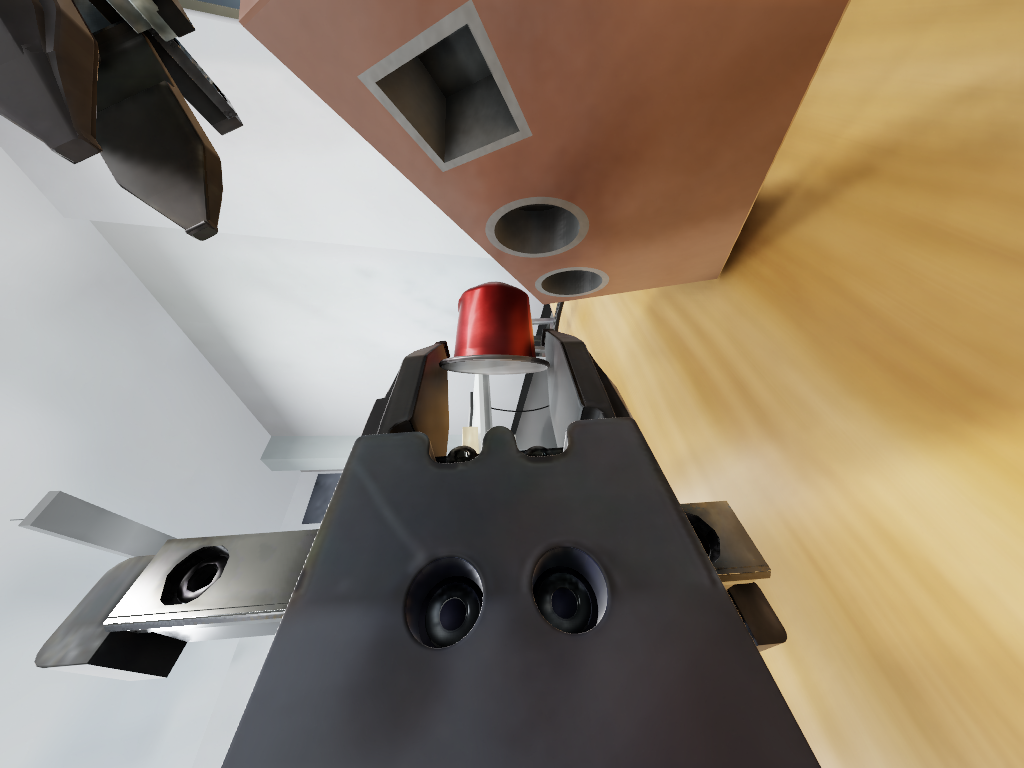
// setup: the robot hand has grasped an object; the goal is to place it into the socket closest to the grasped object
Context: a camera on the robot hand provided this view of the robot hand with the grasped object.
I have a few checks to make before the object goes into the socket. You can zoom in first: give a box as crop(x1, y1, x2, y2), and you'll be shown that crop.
crop(320, 160, 600, 440)
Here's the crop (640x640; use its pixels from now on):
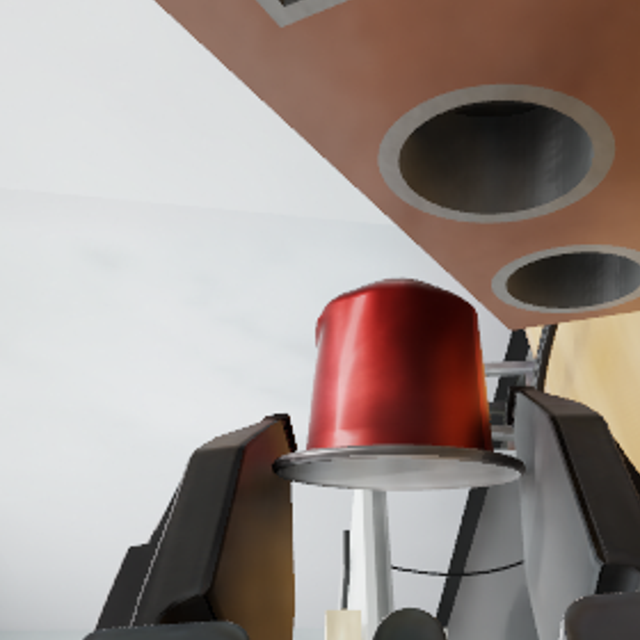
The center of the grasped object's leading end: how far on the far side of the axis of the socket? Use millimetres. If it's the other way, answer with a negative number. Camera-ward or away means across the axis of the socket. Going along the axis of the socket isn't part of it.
4.6
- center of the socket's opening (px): [494, 165]
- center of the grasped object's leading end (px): [400, 292]
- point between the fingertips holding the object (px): [401, 417]
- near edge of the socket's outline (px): [503, 100]
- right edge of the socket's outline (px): [591, 165]
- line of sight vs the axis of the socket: 58.8°
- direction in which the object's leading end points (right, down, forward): [0.00, -1.00, 0.08]
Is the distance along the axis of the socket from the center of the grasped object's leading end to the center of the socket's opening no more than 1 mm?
no
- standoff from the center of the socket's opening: 17.4 mm
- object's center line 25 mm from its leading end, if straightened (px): [398, 456]
